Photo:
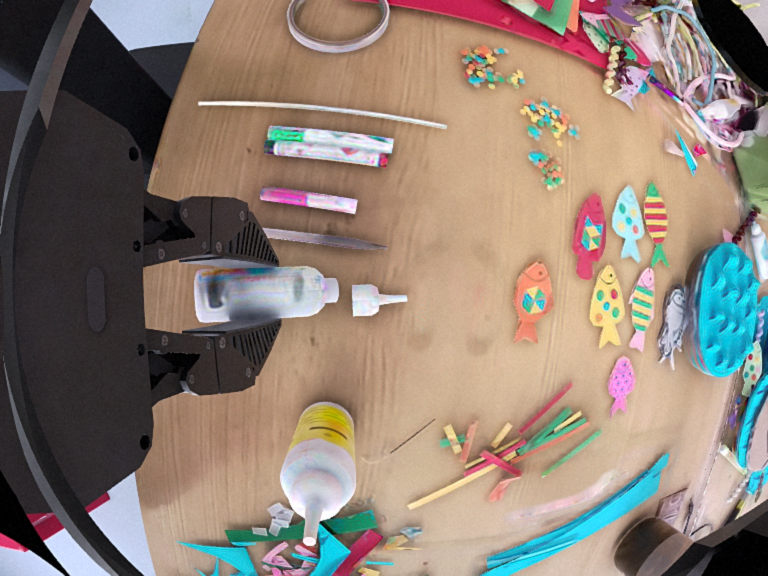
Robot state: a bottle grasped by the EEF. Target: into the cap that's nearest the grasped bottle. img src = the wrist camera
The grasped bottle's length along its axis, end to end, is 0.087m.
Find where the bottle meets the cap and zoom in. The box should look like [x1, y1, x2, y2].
[240, 210, 390, 360]
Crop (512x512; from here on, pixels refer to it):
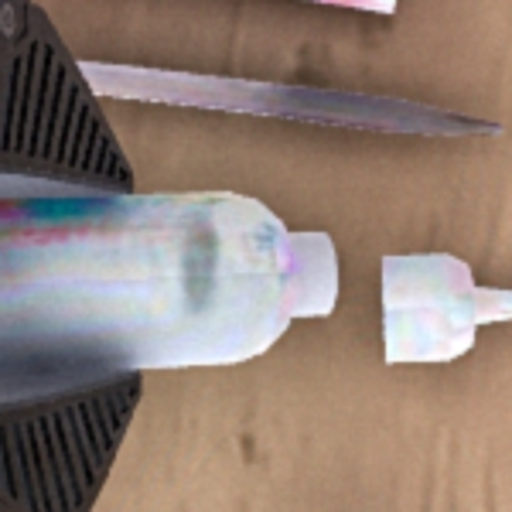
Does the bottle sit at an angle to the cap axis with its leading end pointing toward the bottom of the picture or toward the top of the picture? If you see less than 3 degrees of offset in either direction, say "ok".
ok
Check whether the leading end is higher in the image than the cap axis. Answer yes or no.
yes
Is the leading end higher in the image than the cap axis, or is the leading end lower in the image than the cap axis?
higher
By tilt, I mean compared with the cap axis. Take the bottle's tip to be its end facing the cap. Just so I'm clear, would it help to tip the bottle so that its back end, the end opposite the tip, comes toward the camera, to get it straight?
No
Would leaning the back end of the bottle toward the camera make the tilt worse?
Yes
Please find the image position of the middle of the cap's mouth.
[384, 309]
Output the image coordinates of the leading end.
[323, 273]
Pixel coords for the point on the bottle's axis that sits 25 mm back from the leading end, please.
[193, 279]
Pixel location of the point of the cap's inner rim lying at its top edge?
[382, 264]
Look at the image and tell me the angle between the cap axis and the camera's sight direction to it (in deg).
90
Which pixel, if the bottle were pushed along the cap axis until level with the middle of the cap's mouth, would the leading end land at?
[382, 270]
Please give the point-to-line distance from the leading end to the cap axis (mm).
7
